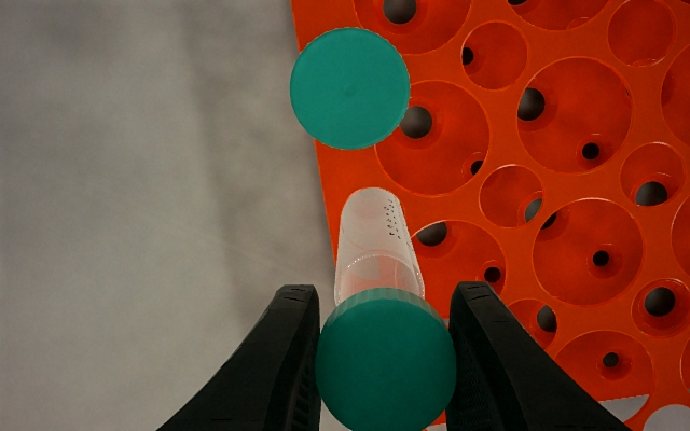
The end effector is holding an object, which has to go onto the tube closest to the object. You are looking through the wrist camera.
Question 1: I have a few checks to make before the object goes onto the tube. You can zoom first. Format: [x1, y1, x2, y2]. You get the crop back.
[260, 191, 500, 431]
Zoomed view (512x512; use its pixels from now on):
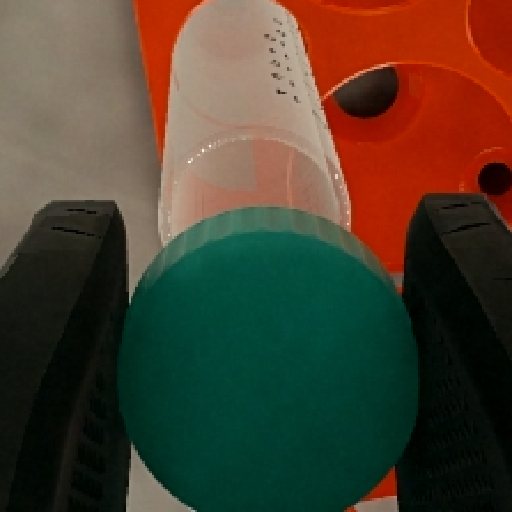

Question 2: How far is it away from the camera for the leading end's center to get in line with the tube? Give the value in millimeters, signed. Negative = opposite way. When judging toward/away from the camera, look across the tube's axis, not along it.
-3.7

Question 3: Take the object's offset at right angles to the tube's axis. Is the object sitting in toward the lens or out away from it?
out

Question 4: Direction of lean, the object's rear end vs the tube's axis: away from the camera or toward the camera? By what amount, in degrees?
9 degrees toward
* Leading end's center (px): (265, 346)
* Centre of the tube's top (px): (254, 219)
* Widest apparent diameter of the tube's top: 195 px
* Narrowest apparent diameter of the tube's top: 185 px
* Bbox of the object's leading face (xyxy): [122, 204, 410, 488]
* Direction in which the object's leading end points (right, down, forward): [0.03, -0.06, 1.00]
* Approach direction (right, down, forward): [0.01, -0.21, 0.98]
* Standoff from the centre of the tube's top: 19.4 mm
